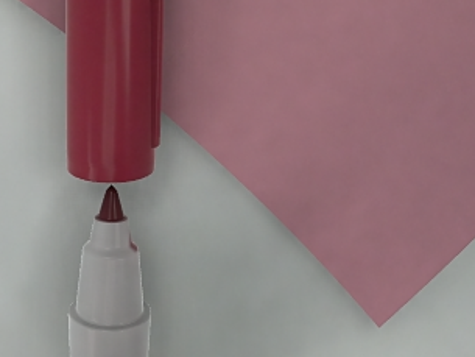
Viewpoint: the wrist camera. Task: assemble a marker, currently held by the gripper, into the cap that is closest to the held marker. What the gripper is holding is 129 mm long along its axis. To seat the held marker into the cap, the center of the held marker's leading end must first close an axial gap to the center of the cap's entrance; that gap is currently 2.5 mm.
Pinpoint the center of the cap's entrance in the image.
(110, 168)

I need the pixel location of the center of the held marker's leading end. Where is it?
(111, 184)

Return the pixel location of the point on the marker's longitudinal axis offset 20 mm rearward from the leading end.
(109, 286)

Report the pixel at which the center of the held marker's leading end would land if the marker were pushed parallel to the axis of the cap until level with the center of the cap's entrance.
(111, 171)

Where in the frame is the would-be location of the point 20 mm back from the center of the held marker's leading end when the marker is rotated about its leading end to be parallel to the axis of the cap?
(111, 280)

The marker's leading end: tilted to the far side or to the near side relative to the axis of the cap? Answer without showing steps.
far side

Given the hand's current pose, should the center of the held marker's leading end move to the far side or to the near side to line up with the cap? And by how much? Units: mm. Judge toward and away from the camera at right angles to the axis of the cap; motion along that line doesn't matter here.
1.5 mm to the far side

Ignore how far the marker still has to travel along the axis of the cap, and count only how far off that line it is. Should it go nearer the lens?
No
